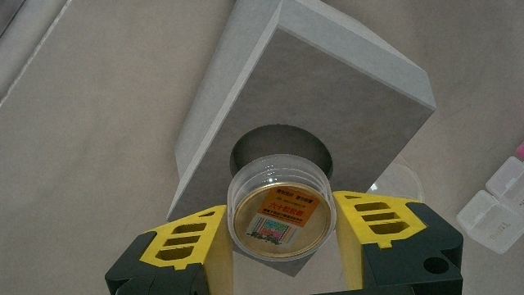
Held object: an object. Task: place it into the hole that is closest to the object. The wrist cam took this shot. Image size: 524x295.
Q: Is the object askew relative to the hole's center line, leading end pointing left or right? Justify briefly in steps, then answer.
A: Leading end at (279, 196)
10 mm back along its center line: (281, 213)
If it were straight, that would be at (276, 214)
The difference has a component of 4.6 px right
At about 2.77 px/mm, that's 4.6 / 2.77 = 1.7 mm
Its rear end leans asin(1.7 / 10) = 10° that way, so its leading end points left
Answer: left

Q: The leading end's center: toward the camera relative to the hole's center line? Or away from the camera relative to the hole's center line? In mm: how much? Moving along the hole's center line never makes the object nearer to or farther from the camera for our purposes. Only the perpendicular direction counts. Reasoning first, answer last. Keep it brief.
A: Leading end at (279, 196), hole at (280, 168)
Gap along the axis ≈ 21.6 mm
Pushed straight in, it lands at (283, 162)
Its miss has a component of 5.6 px toward the camera
Scale that way ≈ 1.96 px/mm
Offset = 5.6 / 1.96 = 2.9 mm
Answer: 2.9 mm toward

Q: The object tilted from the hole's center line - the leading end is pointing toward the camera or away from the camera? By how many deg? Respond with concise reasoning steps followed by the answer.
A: If it were straight, the object would be seen about 40° from end-on
It's seen about 38° from end-on
Its rear end leans 40 - 38 = 2° toward the camera, so its leading end points away from the camera
Answer: 2 deg away
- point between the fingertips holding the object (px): (281, 210)
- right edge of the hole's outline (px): (332, 175)
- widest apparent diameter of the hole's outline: 104 px
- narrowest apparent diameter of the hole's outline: 82 px
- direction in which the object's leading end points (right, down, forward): [-0.06, -0.54, 0.84]
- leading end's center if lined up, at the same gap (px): (276, 202)
